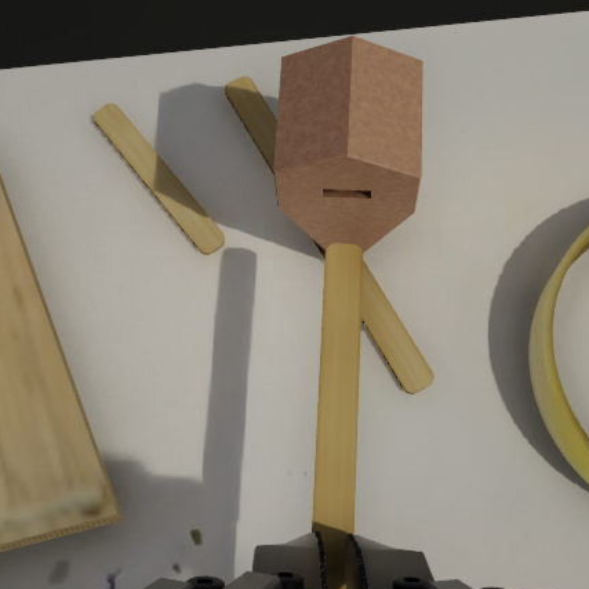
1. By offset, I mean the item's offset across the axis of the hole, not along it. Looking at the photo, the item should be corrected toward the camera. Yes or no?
Yes
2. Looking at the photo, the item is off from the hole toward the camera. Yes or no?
No
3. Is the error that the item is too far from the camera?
Yes
